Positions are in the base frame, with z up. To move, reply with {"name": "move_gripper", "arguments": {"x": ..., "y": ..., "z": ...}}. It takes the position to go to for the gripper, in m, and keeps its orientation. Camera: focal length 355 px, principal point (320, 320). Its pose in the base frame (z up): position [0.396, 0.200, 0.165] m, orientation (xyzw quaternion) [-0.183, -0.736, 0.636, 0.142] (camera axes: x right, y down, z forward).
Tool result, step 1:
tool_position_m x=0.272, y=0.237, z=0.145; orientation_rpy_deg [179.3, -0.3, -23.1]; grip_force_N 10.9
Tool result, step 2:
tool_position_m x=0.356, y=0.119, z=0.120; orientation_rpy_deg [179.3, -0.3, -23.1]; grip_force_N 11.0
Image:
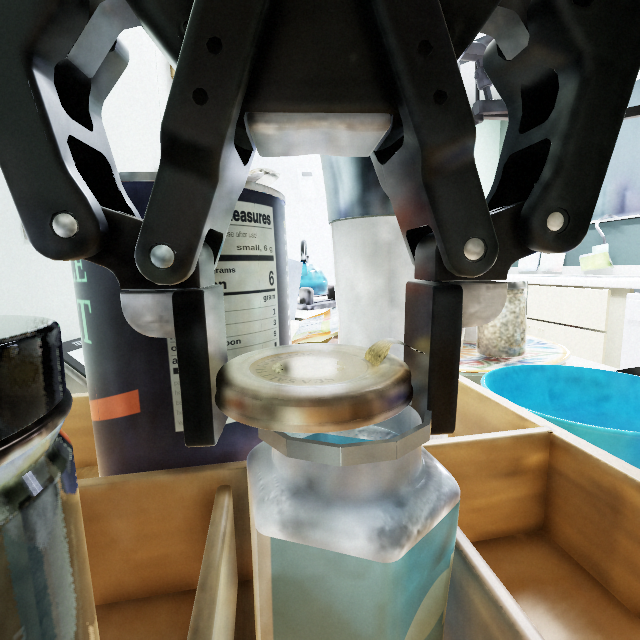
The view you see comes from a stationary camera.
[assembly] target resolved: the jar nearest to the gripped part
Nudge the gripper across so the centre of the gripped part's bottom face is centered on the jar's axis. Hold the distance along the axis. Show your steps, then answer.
Now at x=0.356, y=0.119, z=0.120
Move by x=-0.005, y=0.006, z=0.000
x: 0.356 - 0.005 = 0.351
y: 0.119 + 0.006 = 0.125
z: 0.120 + 0.000 = 0.120
Final answer: {"name": "move_gripper", "arguments": {"x": 0.351, "y": 0.125, "z": 0.120}}
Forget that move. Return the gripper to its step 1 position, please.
{"name": "move_gripper", "arguments": {"x": 0.272, "y": 0.237, "z": 0.145}}
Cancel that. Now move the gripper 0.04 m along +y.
{"name": "move_gripper", "arguments": {"x": 0.356, "y": 0.159, "z": 0.120}}
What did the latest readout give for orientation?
[179.3, -0.3, -23.1]
